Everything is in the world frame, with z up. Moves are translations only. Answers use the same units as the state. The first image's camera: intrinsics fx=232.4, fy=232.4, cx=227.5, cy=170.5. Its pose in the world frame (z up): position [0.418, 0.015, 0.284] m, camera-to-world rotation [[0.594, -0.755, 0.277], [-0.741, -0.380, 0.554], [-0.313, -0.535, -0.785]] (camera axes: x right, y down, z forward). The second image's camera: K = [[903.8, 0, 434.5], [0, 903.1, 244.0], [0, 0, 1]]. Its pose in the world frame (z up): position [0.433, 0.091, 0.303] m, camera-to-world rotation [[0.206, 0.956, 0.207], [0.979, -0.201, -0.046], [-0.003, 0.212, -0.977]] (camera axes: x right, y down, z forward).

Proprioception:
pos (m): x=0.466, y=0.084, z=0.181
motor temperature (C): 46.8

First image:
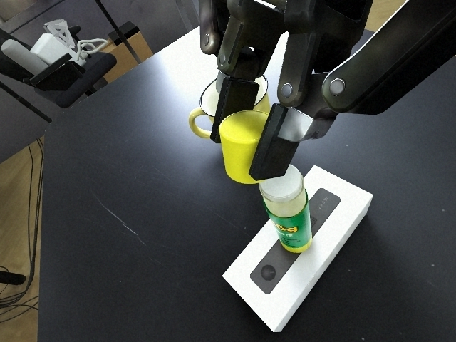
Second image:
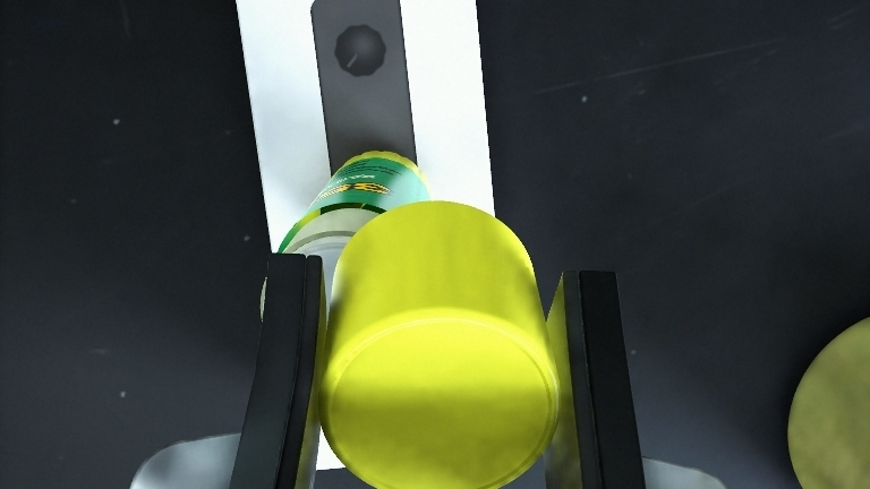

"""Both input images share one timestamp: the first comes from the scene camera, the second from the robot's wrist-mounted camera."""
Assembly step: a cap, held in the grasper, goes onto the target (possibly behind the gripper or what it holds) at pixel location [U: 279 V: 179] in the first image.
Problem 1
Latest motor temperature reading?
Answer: 46.8 C
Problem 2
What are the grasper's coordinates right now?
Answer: x=0.466, y=0.084, z=0.181
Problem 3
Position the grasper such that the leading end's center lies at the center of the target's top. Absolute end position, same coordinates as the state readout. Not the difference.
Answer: x=0.470, y=0.067, z=0.172
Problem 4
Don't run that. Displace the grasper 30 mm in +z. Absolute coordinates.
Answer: x=0.466, y=0.084, z=0.211
